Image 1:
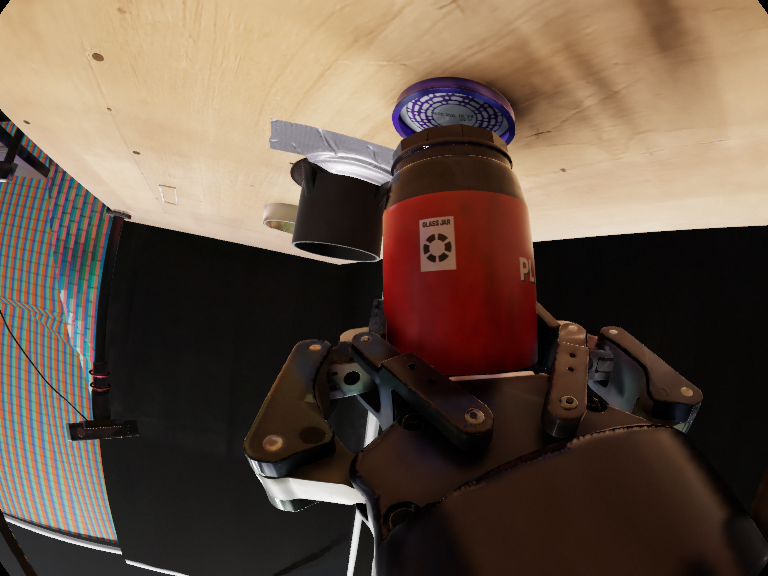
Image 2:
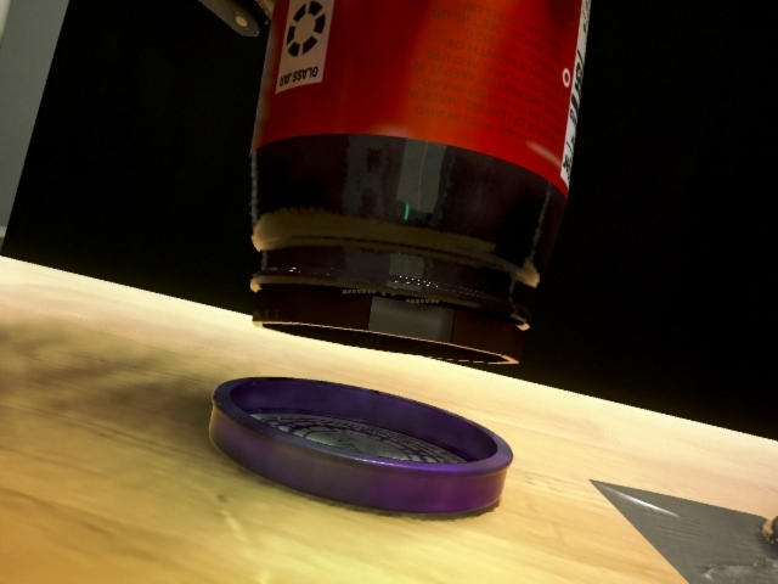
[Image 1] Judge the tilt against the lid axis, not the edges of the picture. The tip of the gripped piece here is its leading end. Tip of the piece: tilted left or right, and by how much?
Left by 10°

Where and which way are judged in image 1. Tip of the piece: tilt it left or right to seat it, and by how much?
Right by 10°

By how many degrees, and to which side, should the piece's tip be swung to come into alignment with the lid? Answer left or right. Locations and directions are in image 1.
10 degrees, right

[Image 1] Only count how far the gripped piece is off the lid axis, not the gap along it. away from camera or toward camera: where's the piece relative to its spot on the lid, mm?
away from camera, 1 mm
